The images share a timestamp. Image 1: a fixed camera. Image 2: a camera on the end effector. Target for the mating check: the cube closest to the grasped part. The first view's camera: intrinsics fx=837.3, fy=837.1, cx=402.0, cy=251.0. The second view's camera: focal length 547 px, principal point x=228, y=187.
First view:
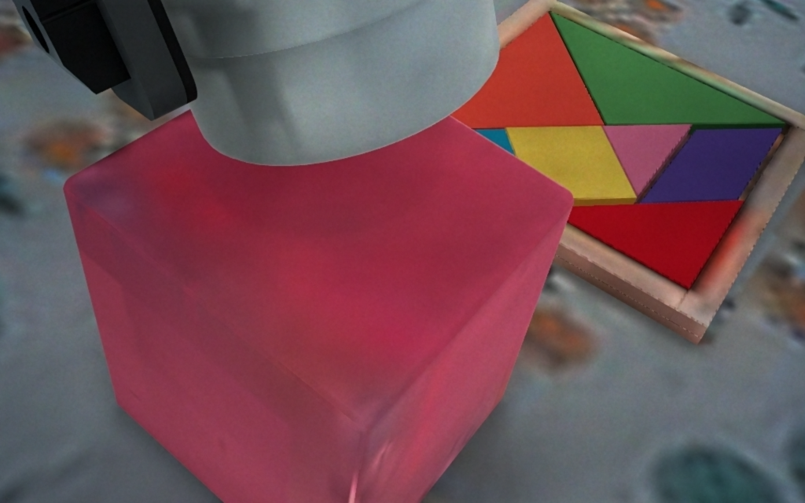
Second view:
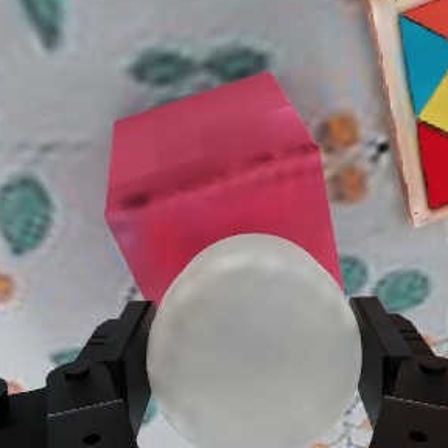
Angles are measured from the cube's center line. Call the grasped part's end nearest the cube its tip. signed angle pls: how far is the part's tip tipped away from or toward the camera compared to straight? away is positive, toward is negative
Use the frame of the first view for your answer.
-12.7°

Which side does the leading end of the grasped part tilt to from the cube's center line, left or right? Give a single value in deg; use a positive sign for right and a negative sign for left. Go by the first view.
21.6

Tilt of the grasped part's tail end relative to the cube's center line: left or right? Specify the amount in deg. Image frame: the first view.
21.6 degrees left
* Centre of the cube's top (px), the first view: x=337, y=189
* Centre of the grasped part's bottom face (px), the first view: x=349, y=84
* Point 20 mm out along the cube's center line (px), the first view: x=345, y=102
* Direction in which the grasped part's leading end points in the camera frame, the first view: [0.25, 0.79, 0.56]
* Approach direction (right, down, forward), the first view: [-0.12, 0.66, 0.74]
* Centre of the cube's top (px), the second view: x=238, y=265
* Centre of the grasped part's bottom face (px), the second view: x=251, y=316
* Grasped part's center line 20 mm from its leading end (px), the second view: x=251, y=345
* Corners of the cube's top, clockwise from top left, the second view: x=99, y=211, x=318, y=145, x=351, y=310, x=173, y=362
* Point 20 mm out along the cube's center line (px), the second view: x=248, y=307
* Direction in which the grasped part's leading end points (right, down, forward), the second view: [0.04, -0.16, 0.99]
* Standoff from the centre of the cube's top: 24 mm
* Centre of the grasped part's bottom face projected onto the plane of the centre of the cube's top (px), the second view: x=239, y=266
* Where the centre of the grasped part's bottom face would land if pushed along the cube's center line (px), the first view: x=339, y=189

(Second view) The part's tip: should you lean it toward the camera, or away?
toward
